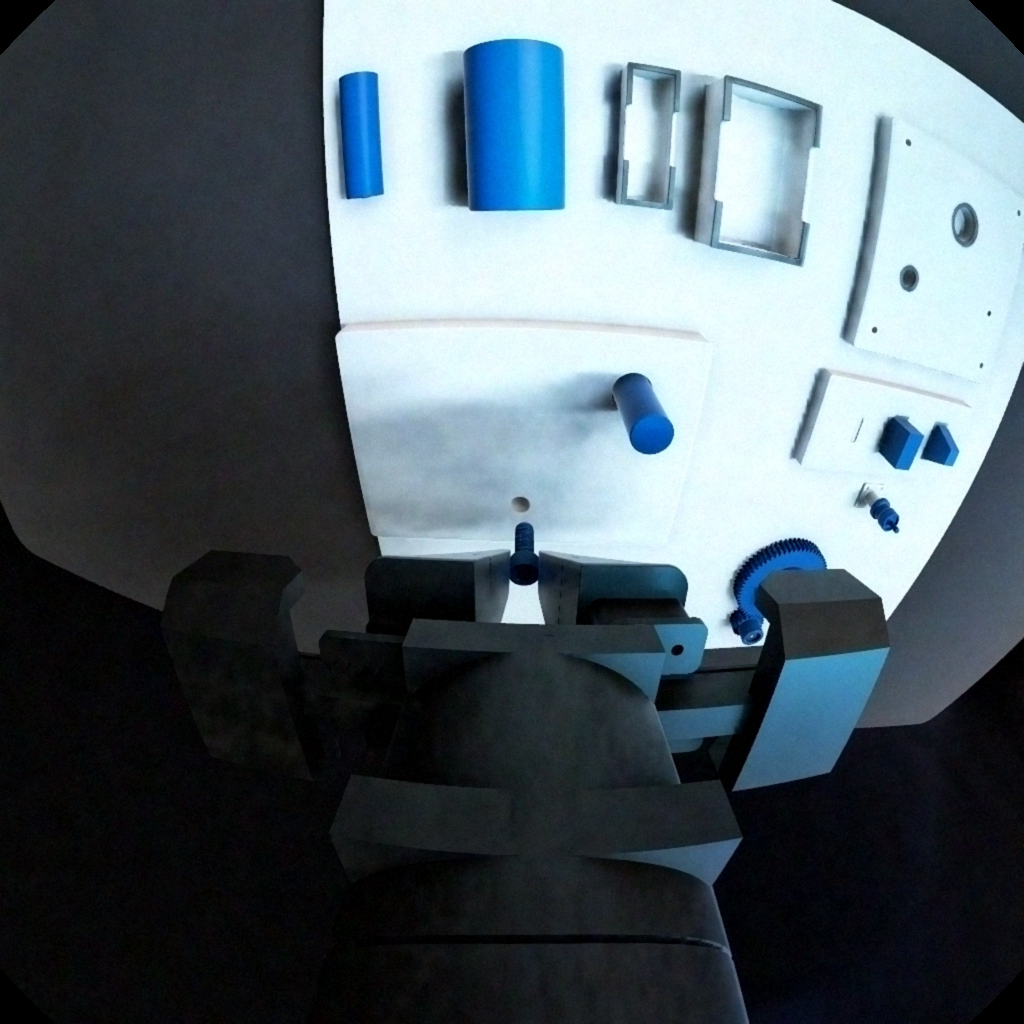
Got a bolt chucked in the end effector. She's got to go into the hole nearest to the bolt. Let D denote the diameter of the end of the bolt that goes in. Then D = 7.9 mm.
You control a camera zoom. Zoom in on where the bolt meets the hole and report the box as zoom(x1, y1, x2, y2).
zoom(460, 470, 570, 580)
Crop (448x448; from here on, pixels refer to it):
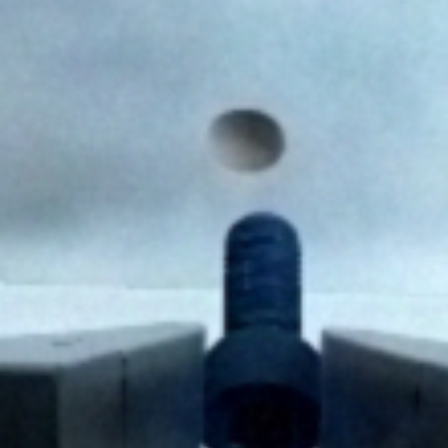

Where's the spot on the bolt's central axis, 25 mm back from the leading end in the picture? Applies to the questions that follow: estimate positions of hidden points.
[261, 407]

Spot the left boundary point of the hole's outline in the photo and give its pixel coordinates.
[204, 142]

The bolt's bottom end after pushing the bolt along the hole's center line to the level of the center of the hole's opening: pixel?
[264, 136]

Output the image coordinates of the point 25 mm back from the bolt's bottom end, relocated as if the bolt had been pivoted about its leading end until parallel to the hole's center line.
[260, 410]

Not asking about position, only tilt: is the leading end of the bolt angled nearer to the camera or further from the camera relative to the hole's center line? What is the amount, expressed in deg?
Further, 1 degree

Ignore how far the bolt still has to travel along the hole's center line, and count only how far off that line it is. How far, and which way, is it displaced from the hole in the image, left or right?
2 mm right

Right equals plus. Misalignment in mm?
2 mm

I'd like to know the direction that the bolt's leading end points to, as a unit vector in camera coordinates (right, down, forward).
[0.03, -0.61, 0.80]

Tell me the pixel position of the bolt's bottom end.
[262, 242]

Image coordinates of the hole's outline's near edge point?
[244, 110]

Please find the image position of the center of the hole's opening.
[244, 142]
